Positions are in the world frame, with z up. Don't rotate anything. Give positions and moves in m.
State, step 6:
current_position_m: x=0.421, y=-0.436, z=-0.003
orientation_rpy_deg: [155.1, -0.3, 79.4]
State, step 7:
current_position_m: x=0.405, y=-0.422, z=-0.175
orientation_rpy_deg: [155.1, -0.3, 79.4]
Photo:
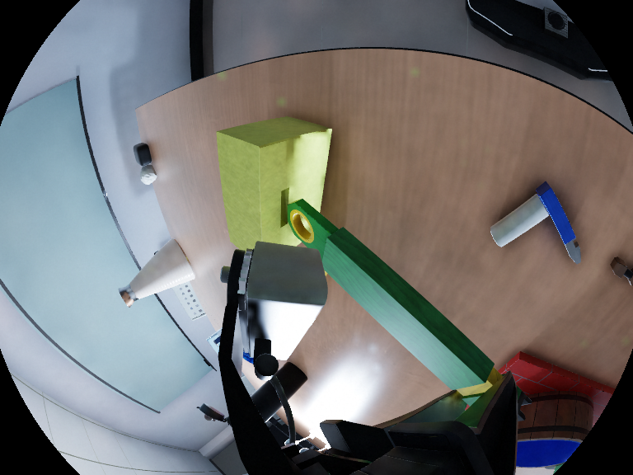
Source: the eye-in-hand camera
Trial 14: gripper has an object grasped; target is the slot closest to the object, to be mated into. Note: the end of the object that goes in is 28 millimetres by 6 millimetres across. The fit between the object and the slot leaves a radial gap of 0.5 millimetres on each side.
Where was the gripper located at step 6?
x=0.421, y=-0.436, z=-0.003
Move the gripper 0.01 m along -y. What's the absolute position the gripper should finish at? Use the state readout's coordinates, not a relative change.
x=0.405, y=-0.432, z=-0.175
